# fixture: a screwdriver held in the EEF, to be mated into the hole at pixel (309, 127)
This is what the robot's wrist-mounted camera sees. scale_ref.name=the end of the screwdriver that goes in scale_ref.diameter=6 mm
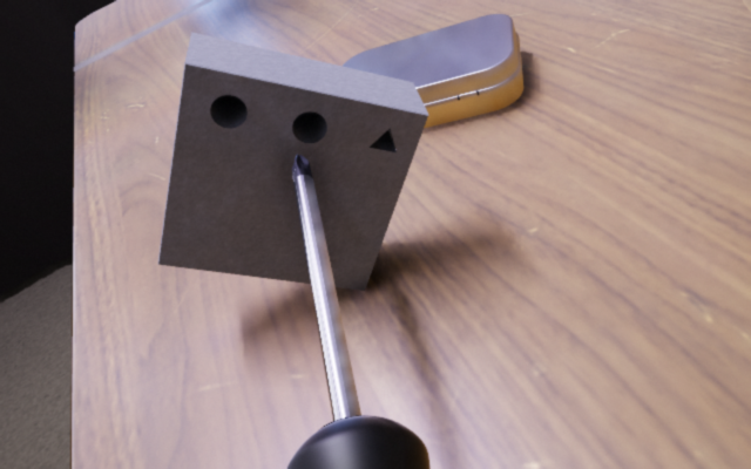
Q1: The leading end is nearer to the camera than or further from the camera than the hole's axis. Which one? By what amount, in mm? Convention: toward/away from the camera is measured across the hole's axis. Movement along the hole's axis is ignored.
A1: further, 8.1 mm

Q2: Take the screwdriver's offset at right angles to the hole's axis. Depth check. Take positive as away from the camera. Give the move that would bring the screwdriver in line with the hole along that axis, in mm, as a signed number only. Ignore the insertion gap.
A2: -8.1

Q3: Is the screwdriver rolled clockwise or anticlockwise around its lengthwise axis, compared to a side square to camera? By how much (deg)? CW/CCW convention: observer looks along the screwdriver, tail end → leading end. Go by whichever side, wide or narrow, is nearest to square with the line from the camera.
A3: clockwise, 21°

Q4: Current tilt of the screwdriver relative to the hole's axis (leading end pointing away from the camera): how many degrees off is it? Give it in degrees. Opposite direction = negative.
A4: -6

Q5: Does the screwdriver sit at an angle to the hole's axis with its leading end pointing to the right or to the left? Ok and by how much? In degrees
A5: left, 2°

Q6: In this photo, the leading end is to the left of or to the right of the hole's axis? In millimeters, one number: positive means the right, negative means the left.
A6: -4.6
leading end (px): (298, 156)
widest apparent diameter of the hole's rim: 35 px
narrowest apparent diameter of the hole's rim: 31 px
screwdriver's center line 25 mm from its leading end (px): (307, 205)
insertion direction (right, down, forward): [-0.15, -0.58, 0.80]
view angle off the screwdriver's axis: 35°
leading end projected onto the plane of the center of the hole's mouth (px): (298, 152)
